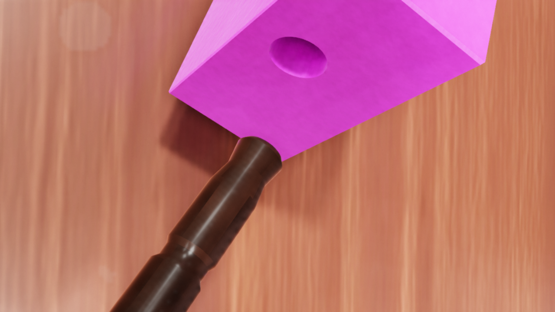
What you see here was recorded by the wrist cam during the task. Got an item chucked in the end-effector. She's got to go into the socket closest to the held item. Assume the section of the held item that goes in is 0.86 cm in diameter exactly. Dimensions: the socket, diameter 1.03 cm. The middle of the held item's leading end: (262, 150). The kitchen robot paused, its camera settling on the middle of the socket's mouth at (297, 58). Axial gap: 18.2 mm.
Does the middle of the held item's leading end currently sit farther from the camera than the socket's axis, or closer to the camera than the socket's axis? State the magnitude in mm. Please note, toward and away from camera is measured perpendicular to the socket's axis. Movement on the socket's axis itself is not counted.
Farther, 1.8 mm
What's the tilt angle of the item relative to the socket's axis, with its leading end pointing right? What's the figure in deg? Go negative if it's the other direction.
13
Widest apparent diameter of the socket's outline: 61 px
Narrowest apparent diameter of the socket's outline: 38 px
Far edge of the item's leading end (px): (258, 161)
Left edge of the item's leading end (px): (241, 137)
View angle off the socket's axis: 52 degrees
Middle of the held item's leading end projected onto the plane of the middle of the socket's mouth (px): (295, 64)
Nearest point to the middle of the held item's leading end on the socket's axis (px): (264, 145)
